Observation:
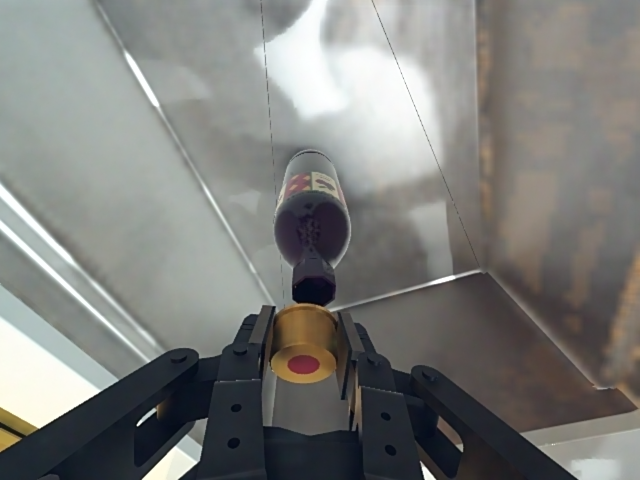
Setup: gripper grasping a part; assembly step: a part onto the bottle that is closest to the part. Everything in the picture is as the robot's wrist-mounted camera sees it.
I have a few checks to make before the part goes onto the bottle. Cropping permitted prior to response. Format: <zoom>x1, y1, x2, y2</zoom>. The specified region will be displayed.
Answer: <zoom>220, 210, 380, 370</zoom>
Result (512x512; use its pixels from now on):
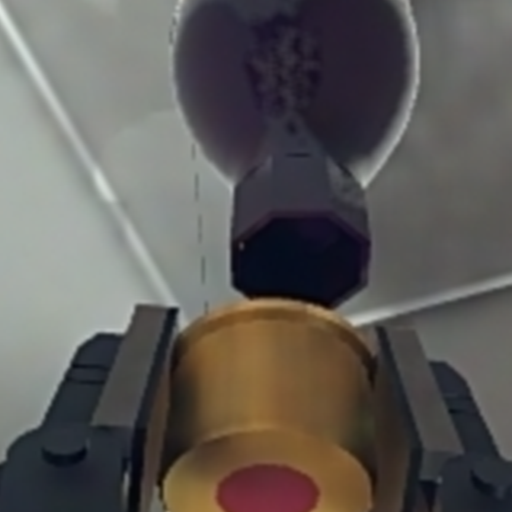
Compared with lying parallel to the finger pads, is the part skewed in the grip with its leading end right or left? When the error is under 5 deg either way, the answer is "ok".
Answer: ok
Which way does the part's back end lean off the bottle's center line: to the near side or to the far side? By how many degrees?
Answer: 2 deg to the far side
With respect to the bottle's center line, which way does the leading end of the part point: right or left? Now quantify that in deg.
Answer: 1 deg right
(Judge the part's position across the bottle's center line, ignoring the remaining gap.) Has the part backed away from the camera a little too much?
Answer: Yes
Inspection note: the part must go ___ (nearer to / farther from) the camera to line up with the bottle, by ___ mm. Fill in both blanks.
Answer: Nearer to, 2.7 mm
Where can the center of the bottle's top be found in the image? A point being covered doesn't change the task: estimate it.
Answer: (300, 264)
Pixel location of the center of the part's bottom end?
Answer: (271, 376)
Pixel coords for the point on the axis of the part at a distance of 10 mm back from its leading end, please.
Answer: (269, 432)
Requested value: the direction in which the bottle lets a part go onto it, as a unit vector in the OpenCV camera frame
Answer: [-0.04, -0.51, 0.86]
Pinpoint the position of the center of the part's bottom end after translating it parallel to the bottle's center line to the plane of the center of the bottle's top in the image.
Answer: (273, 276)
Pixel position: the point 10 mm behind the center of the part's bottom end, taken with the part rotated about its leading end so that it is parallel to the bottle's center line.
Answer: (270, 430)
